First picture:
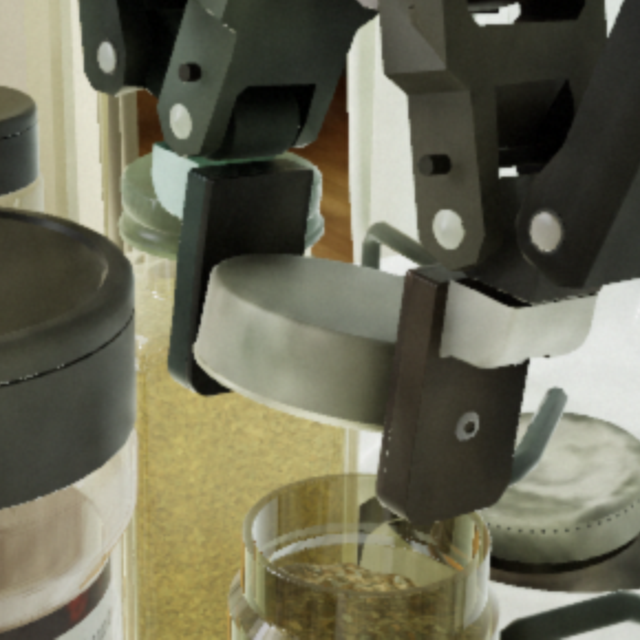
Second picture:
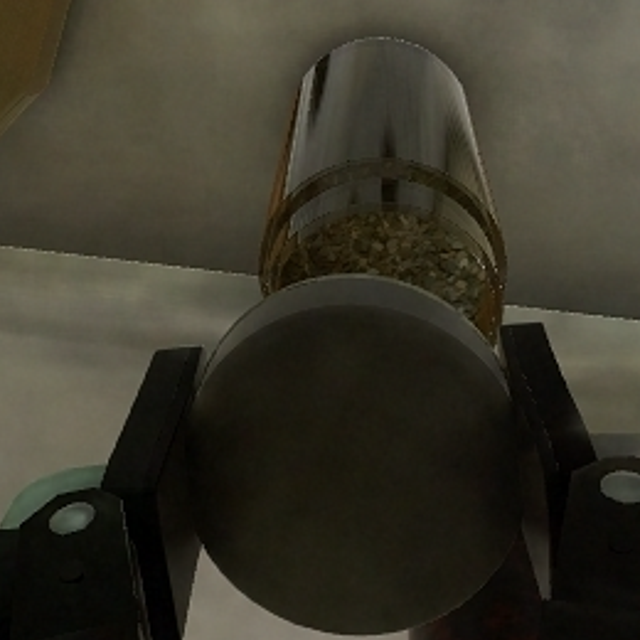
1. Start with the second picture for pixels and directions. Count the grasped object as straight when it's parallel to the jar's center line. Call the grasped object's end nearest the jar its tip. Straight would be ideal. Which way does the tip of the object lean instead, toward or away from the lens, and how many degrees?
Away from the lens, 13°
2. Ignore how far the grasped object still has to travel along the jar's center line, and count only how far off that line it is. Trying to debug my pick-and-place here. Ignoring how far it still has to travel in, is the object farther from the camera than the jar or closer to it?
Farther
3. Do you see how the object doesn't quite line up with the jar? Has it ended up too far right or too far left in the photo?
It's ended up too far left.
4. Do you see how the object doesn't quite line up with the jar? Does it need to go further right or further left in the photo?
It needs to go further right.
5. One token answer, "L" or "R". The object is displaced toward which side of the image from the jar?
L
